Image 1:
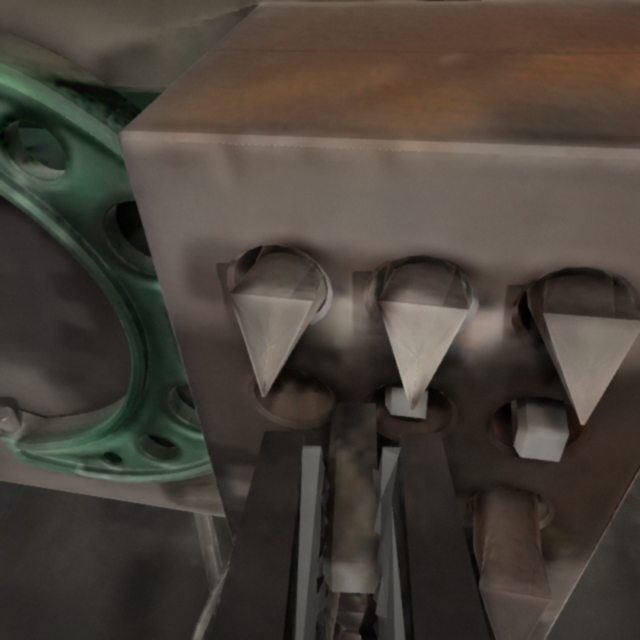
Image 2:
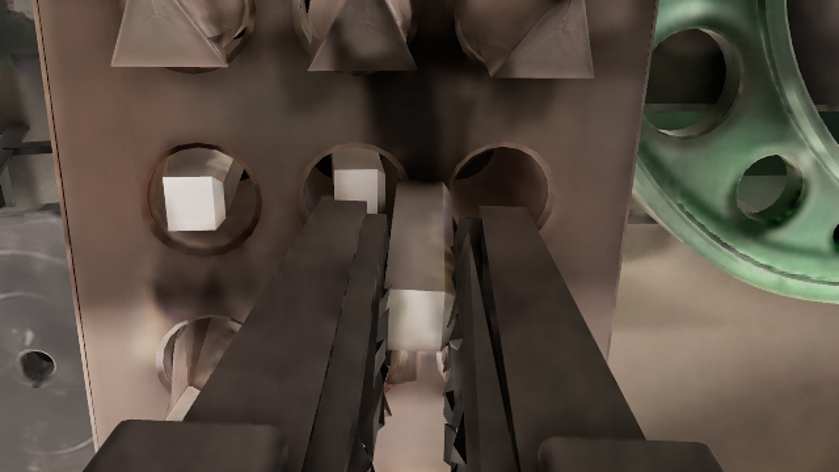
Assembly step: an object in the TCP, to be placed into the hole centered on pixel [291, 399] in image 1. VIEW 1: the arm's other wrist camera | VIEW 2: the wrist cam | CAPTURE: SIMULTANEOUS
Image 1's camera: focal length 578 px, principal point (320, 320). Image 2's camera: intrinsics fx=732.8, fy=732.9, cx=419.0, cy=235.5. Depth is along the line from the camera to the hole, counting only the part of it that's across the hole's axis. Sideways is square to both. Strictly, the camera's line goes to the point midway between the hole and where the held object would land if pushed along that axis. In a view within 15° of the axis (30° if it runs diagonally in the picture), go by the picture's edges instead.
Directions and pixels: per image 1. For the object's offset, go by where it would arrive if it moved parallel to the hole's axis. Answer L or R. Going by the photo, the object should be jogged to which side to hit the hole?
L
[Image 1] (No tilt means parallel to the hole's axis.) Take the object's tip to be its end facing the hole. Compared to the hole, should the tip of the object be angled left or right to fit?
Right.
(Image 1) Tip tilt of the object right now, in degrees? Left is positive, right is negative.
+7°
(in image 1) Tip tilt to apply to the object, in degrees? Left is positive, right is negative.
-7°
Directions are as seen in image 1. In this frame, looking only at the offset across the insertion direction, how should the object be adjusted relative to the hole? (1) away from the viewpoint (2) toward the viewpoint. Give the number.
1
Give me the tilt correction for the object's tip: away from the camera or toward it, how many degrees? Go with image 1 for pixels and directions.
Toward the camera, 8°
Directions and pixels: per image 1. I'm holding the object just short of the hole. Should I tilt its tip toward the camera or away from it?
Toward the camera.
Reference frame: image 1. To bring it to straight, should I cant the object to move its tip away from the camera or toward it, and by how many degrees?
Tip toward the camera, 8°
